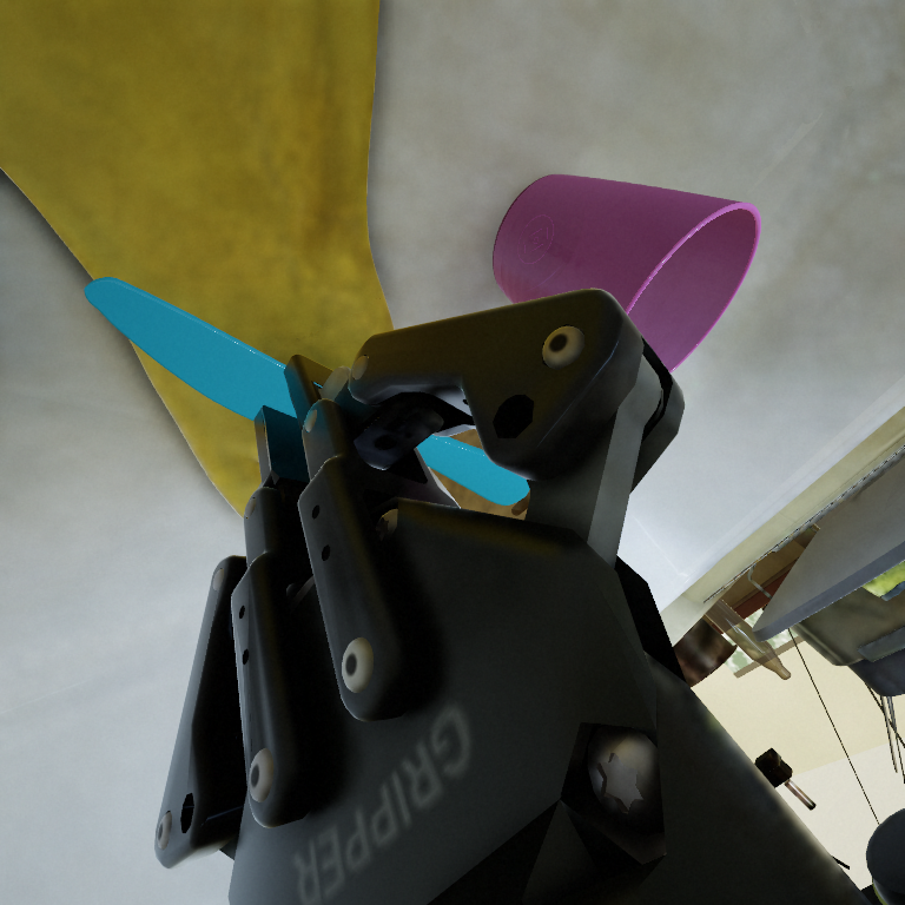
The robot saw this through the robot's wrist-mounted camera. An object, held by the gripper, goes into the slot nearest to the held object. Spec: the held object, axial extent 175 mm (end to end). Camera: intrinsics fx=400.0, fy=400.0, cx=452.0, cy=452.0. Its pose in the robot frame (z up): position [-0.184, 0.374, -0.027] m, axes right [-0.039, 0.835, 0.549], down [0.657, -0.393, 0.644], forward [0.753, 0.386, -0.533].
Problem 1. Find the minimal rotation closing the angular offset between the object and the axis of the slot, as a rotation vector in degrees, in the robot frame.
[-12, 12, -2]
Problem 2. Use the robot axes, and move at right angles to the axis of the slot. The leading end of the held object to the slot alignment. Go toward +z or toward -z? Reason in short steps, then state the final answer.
Move toward the bottom of the picture ≈ 3.0 mm, along [0.60, -0.60, 0.53]
Move away from the viewer ≈ 5.5 mm, along [0.38, -0.38, -0.85]
z: 3.0 × 0.53 + 5.5 × -0.85 = -3.1 mm
So: -z
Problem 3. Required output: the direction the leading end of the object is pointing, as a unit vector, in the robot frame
[0.65, 0.70, 0.30]
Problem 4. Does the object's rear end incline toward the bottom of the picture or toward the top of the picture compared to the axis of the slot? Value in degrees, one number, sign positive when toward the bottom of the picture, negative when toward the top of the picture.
-7
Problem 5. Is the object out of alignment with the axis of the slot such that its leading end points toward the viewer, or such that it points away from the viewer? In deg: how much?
Toward, 16°
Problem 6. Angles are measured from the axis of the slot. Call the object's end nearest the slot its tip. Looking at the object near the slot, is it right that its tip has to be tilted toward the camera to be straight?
No
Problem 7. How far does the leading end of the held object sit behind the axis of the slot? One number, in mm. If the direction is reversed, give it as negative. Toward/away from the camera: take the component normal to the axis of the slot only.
-5.5
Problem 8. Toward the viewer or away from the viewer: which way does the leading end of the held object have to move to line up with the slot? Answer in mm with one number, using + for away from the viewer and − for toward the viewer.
5.5
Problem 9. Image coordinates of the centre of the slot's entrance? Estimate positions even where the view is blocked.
[528, 499]
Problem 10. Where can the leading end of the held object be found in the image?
[524, 492]
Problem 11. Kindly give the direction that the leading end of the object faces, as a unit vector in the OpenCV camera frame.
[0.72, 0.34, 0.60]
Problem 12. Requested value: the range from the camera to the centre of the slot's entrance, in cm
22.6 cm
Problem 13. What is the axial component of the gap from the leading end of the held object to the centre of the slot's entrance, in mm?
18.6 mm
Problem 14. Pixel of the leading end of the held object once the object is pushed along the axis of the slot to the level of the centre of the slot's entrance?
[538, 496]
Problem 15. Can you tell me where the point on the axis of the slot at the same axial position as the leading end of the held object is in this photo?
[513, 496]
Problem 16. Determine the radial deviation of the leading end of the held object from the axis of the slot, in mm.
6.2 mm
